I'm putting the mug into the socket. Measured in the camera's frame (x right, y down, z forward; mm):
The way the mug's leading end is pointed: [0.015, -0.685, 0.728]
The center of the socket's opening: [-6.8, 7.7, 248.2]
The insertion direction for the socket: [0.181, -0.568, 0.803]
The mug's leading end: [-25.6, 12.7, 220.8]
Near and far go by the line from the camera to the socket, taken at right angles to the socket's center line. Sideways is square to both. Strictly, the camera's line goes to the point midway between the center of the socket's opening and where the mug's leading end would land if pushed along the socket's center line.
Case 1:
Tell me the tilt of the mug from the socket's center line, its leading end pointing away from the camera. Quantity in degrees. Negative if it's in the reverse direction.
-5
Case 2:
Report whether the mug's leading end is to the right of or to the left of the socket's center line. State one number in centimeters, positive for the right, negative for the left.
-1.70
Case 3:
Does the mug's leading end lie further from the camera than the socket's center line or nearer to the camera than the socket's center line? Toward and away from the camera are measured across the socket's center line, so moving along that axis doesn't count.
nearer
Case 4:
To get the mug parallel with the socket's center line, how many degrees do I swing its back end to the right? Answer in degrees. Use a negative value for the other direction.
-12
